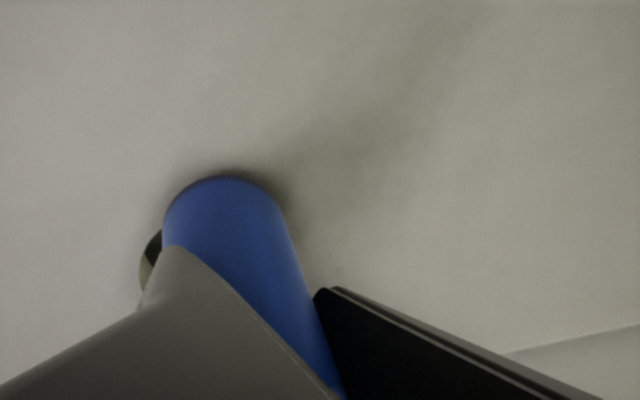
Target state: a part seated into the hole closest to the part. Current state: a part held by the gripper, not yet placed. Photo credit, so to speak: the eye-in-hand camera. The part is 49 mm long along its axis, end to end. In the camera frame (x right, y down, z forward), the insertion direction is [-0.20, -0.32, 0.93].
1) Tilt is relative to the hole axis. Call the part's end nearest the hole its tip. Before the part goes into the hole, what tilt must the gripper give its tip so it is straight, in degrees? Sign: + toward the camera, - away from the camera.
-5°
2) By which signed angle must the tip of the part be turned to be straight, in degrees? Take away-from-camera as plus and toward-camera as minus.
+5°
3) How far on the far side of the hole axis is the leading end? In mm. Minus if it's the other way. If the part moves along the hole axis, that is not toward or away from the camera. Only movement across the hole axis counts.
-6.4
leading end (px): (223, 229)
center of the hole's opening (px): (202, 272)
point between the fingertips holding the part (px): (237, 295)
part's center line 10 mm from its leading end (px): (229, 264)
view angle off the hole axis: 24°
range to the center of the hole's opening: 10.5 cm
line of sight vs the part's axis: 26°
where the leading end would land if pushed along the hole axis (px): (222, 224)
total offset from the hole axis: 7.5 mm
